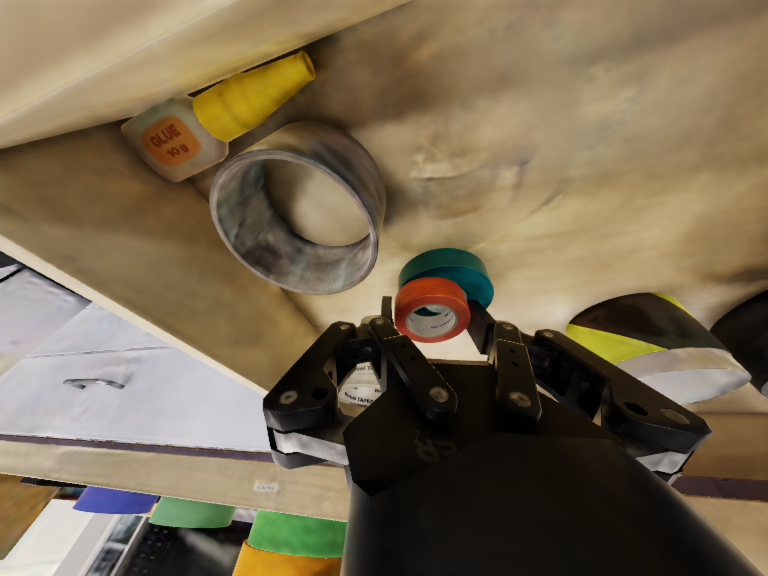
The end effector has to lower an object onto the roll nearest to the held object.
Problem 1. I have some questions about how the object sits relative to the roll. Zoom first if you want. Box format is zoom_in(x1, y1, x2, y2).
zoom_in(320, 190, 560, 430)
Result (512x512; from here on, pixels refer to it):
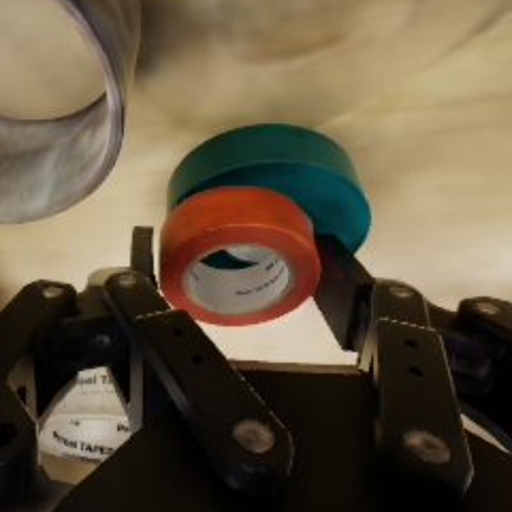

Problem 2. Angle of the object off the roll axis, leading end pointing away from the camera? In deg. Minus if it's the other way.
4

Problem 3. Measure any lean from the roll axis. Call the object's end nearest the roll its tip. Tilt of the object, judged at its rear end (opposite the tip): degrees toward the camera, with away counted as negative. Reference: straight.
4°

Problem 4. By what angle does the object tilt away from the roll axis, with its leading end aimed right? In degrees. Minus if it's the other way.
-3

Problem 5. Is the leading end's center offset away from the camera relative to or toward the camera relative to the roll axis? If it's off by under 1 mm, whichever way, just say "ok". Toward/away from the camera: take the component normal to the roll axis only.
toward

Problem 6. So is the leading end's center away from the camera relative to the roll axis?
no

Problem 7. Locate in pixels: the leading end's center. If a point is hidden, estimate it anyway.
(232, 240)

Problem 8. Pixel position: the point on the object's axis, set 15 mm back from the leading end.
(237, 272)

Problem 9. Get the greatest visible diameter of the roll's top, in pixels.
206 px

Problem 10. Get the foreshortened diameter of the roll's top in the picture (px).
129 px

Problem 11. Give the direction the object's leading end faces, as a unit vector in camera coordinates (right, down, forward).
[0.05, -0.67, 0.74]

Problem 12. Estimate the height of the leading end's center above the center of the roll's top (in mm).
4.3 mm

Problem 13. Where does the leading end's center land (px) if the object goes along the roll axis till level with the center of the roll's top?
(231, 230)

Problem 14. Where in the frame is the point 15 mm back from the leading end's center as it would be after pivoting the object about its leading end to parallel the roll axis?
(235, 274)
